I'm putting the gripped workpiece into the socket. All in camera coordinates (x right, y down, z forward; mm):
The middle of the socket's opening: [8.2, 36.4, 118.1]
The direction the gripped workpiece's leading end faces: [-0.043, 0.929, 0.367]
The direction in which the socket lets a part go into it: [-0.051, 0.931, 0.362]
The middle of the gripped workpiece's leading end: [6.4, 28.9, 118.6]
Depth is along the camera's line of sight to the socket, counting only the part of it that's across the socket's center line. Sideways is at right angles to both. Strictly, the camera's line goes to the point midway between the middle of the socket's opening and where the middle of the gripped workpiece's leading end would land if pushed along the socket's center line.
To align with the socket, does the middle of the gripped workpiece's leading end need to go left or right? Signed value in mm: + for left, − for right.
-2
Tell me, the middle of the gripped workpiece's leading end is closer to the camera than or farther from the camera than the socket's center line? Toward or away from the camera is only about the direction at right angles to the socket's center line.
farther
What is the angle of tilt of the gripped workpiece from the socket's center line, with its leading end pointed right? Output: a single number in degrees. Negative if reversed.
0
